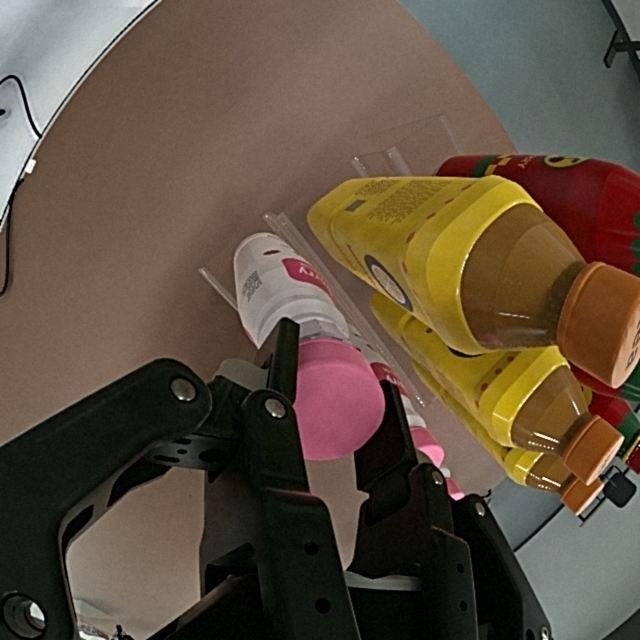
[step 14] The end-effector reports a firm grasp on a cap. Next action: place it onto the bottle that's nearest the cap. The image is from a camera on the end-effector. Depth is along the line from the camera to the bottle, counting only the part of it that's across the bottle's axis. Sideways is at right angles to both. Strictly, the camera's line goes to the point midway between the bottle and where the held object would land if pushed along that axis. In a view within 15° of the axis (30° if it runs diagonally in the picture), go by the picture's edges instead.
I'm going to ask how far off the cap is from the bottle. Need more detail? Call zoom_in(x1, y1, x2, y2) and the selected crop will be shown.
zoom_in(210, 300, 390, 480)
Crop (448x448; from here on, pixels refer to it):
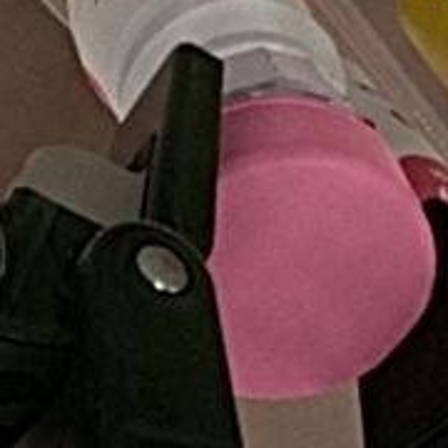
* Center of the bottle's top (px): (271, 174)
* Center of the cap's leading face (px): (271, 216)
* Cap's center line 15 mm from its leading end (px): (284, 273)
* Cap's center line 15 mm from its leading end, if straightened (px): (302, 279)
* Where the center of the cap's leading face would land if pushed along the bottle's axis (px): (251, 176)
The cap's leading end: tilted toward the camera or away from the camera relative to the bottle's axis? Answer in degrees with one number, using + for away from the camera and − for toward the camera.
8.5
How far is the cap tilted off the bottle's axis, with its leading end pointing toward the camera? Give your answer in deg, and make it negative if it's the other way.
-8.5
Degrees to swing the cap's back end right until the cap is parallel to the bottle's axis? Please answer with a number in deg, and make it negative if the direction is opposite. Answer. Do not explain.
6.5
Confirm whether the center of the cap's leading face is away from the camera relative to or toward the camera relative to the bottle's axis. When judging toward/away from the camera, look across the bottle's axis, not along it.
Toward
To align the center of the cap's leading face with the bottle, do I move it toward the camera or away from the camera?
Away
